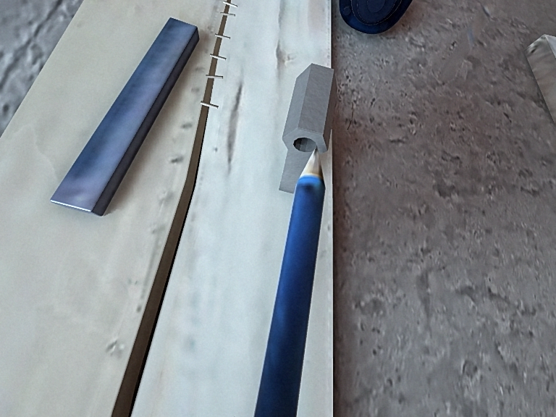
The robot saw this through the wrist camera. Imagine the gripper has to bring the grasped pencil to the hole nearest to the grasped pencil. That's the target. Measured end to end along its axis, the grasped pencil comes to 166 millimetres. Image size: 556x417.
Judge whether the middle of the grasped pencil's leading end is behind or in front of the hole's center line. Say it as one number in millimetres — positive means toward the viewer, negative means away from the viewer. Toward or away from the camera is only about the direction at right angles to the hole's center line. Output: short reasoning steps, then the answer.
Leading end at x=317, y=145, hole at x=304, y=145
Gap along the axis ≈ 1.4 mm
Pushed straight in, it lands at x=317, y=141
Its miss has a component of 5.6 px toward the viewer
Scale that way ≈ 1.91 px/mm
Offset = 5.6 / 1.91 = 2.9 mm
Answer: 2.9

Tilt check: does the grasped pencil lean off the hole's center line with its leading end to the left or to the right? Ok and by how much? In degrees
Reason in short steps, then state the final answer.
Leading end at x=317, y=145
50 mm back along its center line: x=290, y=315
If it were straight, that would be at x=287, y=314
The difference has a component of 3.2 px to the right
At about 4.16 px/mm, that's 3.2 / 4.16 = 0.8 mm
Its tail end leans asin(0.8 / 50) = 1° that way, so its leading end points to the left
Answer: left, 1 degree

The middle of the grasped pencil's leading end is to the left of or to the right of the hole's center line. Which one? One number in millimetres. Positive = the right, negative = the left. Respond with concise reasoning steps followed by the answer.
Leading end at x=317, y=145, hole at x=304, y=145
Gap along the axis ≈ 1.4 mm
Pushed straight in, it lands at x=317, y=141
Its miss has a component of 11.9 px to the right
Scale that way ≈ 3.04 px/mm
Offset = 11.9 / 3.04 = 3.9 mm
Answer: 3.9

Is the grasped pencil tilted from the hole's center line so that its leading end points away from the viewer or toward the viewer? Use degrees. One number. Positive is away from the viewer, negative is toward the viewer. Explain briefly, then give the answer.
If it were straight, the grasped pencil would be seen about 53° from end-on
It's seen about 52° from end-on
Its tail end leans 53 - 52 = 1° toward the viewer, so its leading end points away from the viewer
Answer: 1
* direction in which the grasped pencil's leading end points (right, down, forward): [0.19, -0.92, 0.34]
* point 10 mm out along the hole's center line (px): x=299, y=170
